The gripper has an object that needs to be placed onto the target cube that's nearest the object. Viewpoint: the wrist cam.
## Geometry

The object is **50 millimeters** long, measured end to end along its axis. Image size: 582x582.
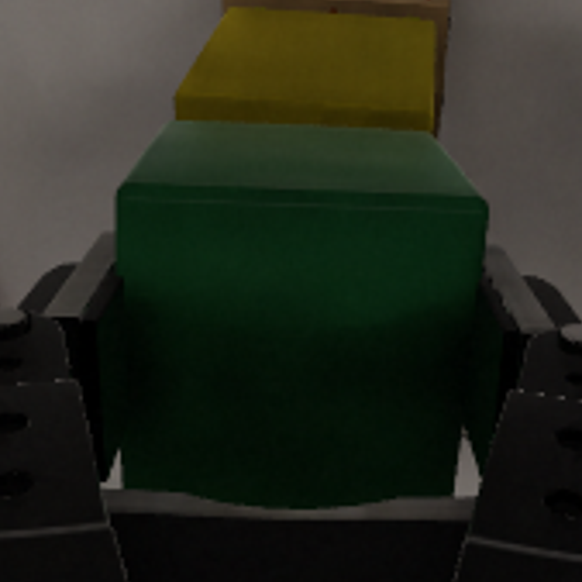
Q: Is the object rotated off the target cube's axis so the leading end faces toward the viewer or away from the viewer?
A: away
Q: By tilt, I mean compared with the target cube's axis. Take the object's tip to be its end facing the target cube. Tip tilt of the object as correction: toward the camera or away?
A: As correction, the tip should be tilted 18° toward the camera.
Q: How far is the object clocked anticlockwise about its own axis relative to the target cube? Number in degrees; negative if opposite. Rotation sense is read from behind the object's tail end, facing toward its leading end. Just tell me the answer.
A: -1
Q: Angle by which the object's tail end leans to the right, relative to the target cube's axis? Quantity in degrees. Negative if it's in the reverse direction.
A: 5
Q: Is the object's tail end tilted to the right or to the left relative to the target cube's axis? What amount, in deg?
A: right, 5°
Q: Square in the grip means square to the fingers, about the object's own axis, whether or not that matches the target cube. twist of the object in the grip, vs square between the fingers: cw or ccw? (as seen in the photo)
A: cw
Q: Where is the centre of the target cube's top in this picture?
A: (298, 214)
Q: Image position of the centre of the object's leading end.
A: (292, 252)
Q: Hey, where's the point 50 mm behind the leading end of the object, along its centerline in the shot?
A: (296, 367)
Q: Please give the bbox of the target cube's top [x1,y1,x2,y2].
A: [170, 91, 434, 324]
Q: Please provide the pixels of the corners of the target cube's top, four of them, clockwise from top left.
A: (170, 91), (434, 112), (412, 324), (183, 300)
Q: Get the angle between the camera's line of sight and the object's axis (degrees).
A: 18°
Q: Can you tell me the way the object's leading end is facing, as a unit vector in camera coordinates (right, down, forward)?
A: [-0.02, -0.26, 0.97]
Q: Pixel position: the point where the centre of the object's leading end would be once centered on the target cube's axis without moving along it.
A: (288, 251)
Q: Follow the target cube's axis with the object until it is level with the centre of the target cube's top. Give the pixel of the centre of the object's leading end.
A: (302, 215)
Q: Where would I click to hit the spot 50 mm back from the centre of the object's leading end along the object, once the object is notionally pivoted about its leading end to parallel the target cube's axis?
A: (241, 447)
